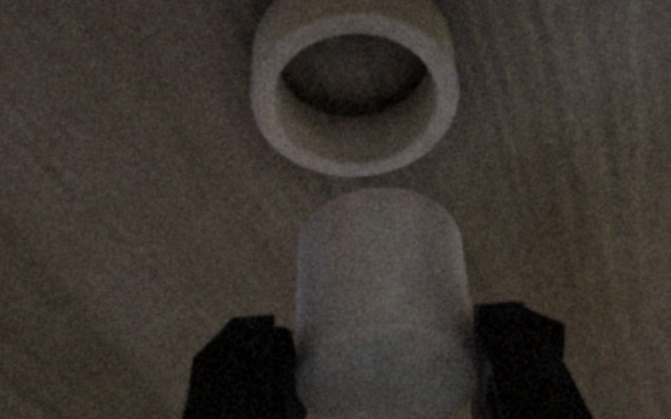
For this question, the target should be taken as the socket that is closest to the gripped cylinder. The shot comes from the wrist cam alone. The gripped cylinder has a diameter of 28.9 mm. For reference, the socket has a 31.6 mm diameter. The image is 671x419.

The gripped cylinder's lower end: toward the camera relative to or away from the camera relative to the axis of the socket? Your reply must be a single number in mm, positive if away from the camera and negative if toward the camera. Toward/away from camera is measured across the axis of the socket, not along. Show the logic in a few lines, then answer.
Leading end at (379, 248), socket at (355, 103)
Gap along the axis ≈ 35.2 mm
Pushed straight in, it lands at (370, 115)
Its miss has a component of 12.6 px away from the camera
Scale that way ≈ 3.93 px/mm
Offset = 12.6 / 3.93 = 3.2 mm
Answer: +3.2

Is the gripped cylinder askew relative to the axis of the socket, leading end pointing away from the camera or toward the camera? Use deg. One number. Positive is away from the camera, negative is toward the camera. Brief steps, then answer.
If it were straight, the gripped cylinder would be seen about 49° from end-on
It's seen about 45° from end-on
Its back end leans 49 - 45 = 4° toward the camera, so its leading end points away from the camera
Answer: +4

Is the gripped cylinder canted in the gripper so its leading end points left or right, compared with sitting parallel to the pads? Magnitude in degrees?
0 degrees

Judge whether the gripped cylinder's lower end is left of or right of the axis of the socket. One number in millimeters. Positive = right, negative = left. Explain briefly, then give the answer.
Leading end at (379, 248), socket at (355, 103)
Gap along the axis ≈ 35.2 mm
Pushed straight in, it lands at (370, 115)
Its miss has a component of 14.9 px right
Scale that way ≈ 5.05 px/mm
Offset = 14.9 / 5.05 = 3.0 mm
Answer: +3.0
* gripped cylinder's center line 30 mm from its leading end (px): (387, 385)
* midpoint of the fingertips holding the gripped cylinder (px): (384, 342)
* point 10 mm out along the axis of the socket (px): (357, 138)
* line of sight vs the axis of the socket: 40 degrees
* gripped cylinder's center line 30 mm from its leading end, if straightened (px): (389, 392)
